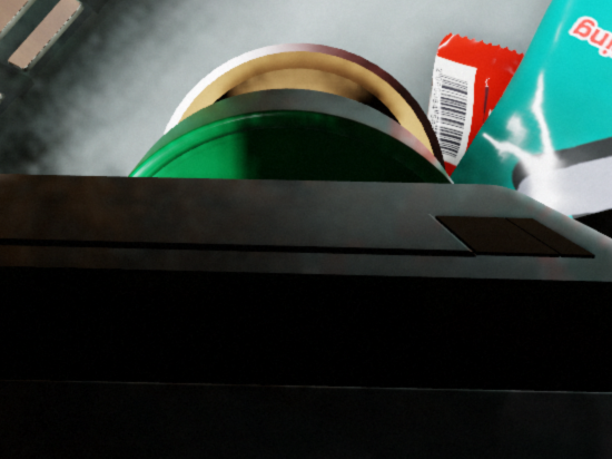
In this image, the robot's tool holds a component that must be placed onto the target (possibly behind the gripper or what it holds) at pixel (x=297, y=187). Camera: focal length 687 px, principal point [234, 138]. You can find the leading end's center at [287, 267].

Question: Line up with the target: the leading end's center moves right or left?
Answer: right
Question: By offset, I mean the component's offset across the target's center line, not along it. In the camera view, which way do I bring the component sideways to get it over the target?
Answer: To the right
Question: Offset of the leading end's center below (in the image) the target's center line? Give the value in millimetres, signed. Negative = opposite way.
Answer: +15
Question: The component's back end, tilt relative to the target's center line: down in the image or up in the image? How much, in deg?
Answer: Hard to tell from this view: probably between 17° up and 57° down. I'd look again from closer, or from another side.
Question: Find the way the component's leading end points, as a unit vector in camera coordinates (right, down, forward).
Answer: [0.09, -0.21, 0.97]
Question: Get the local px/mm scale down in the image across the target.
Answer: 5.0
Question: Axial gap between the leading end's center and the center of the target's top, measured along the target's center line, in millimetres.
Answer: Hard to tell from nearly end-on: probably 1 to 16 mm. A look from the side would settle it.
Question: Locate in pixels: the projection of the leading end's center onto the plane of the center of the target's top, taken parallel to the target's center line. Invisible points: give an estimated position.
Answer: [287, 262]
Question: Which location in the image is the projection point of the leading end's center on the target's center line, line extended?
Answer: [297, 187]
